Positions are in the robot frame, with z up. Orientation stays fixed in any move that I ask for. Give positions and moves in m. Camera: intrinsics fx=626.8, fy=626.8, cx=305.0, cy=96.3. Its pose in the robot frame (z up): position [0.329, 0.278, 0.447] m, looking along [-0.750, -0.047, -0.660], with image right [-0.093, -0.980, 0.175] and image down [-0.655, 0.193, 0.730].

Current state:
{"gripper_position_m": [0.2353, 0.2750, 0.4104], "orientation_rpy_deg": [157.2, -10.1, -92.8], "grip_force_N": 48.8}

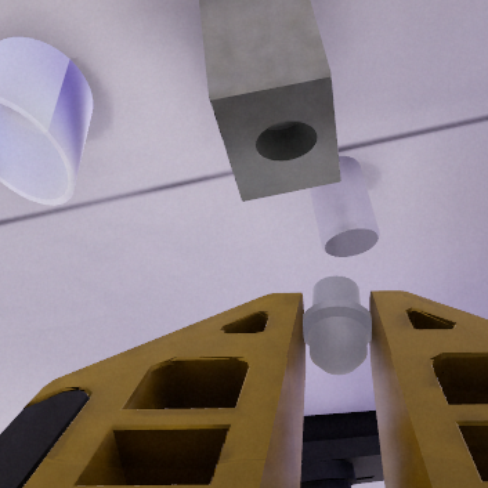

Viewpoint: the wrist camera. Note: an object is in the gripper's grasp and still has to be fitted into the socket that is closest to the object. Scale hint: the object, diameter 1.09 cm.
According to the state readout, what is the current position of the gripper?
[0.2353, 0.2750, 0.4104]
